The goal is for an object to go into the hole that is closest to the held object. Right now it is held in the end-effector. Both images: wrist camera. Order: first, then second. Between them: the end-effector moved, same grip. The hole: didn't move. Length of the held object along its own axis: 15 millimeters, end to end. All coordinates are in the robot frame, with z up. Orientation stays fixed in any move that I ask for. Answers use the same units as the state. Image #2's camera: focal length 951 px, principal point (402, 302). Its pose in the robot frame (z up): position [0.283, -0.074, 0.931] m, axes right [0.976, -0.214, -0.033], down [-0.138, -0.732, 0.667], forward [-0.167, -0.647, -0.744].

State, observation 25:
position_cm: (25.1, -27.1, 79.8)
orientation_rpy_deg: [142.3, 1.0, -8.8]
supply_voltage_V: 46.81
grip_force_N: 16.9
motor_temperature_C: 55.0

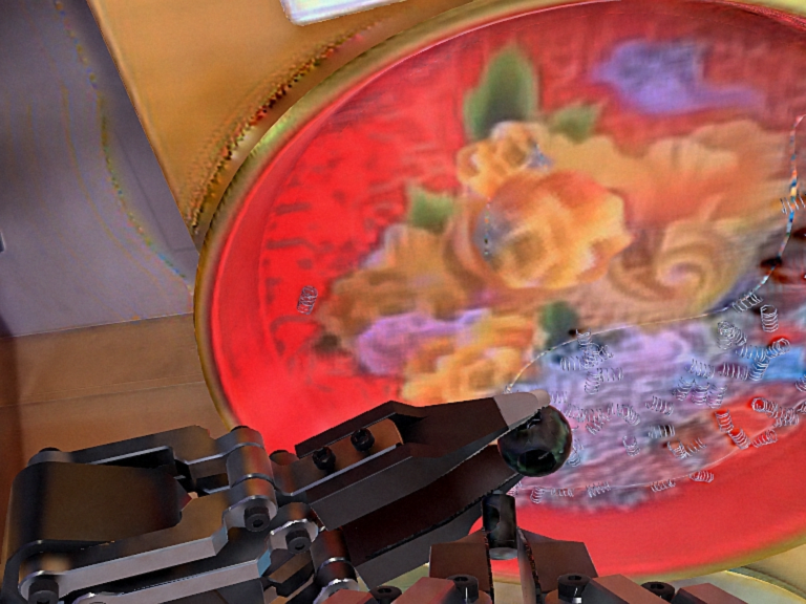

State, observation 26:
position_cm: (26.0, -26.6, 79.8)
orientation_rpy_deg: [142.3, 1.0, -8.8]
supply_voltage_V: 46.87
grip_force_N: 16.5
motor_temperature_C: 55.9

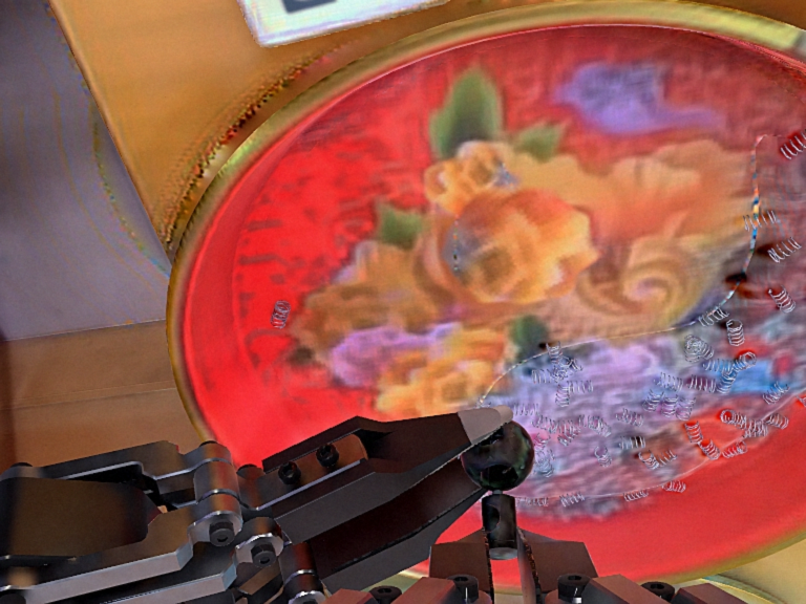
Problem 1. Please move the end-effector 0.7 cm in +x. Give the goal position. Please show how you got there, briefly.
Now at (26.0, -26.6, 79.8)
Move by (0.7, 0.0, 0.0)
x: 26.0 + 0.7 = 26.7
y: -26.6 + 0.0 = -26.6
z: 79.8 + 0.0 = 79.8
Final answer: (26.7, -26.6, 79.8)
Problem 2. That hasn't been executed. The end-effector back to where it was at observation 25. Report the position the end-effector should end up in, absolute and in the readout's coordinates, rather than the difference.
(25.1, -27.1, 79.8)
